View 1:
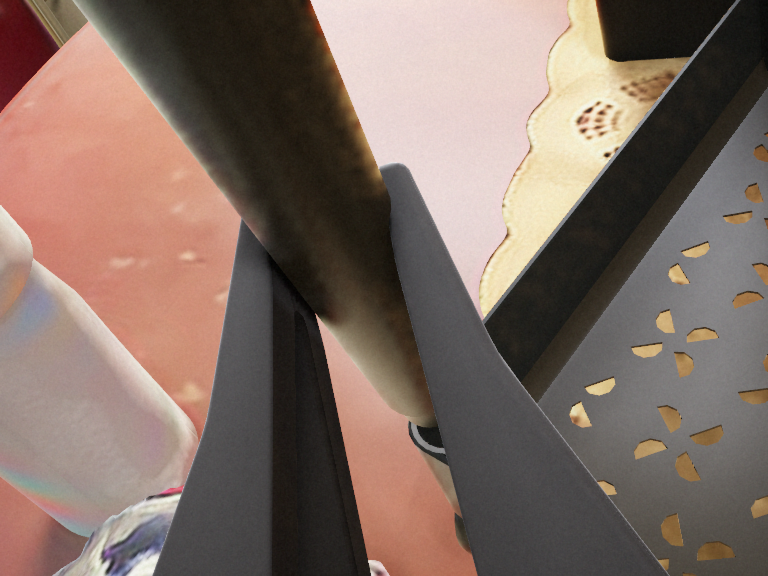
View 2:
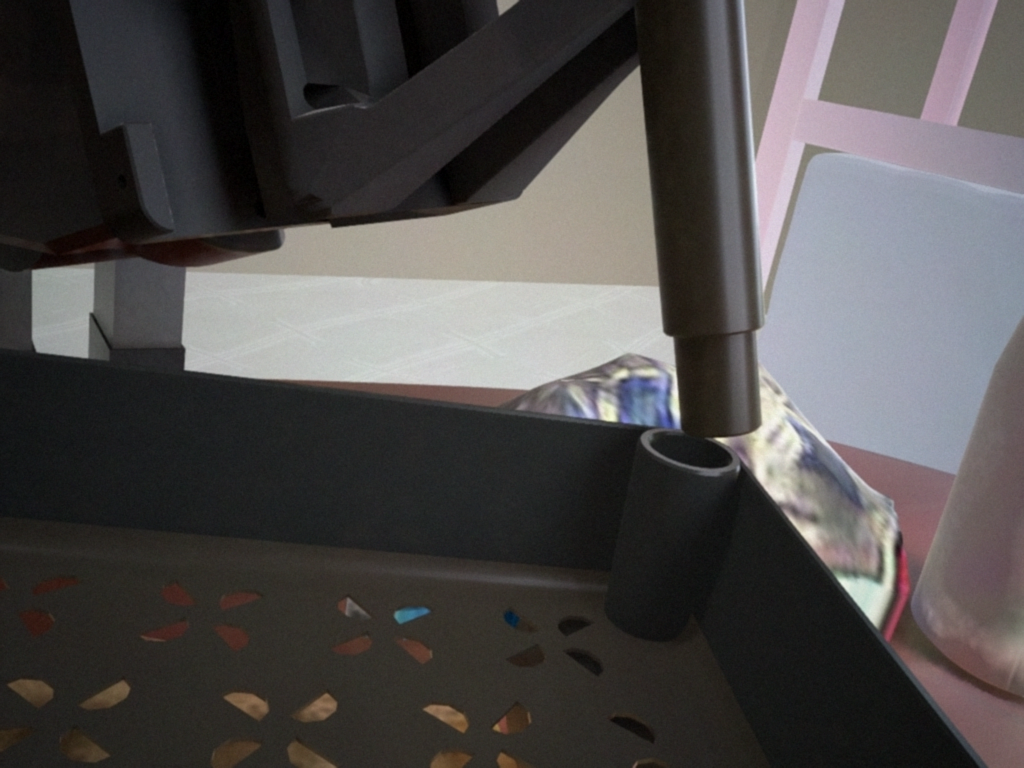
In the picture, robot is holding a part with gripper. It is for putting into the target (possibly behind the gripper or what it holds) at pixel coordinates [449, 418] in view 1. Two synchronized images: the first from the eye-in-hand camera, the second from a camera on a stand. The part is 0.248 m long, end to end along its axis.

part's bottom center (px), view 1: (429, 397)
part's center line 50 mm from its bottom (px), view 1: (387, 323)
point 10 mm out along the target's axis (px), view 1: (438, 393)
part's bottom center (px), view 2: (721, 428)
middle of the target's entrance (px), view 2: (690, 449)
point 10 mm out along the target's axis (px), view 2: (704, 395)
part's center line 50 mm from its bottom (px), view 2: (698, 127)
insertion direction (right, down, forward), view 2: [-0.18, 0.93, 0.34]
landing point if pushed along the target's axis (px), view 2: (714, 453)
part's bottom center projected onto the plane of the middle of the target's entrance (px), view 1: (435, 408)
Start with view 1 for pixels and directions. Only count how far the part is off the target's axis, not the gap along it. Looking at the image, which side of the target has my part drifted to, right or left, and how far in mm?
Left, 1.9 mm
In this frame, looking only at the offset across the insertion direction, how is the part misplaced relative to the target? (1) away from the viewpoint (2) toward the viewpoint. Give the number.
1
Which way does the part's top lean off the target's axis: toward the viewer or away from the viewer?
toward
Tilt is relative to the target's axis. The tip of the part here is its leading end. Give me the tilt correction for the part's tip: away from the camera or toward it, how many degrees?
Toward the camera, 19°
